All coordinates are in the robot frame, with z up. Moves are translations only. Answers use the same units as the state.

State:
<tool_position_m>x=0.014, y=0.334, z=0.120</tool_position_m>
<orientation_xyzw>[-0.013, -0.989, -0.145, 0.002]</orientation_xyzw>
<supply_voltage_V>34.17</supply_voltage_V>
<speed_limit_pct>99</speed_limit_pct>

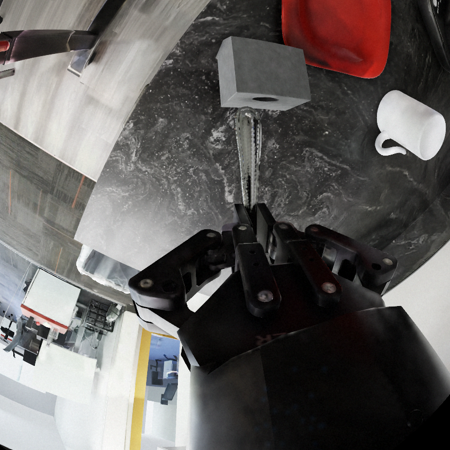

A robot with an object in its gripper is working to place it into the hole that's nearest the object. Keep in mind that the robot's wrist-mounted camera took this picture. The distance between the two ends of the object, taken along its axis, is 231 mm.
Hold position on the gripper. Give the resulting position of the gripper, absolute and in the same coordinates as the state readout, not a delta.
x=0.014, y=0.334, z=0.120
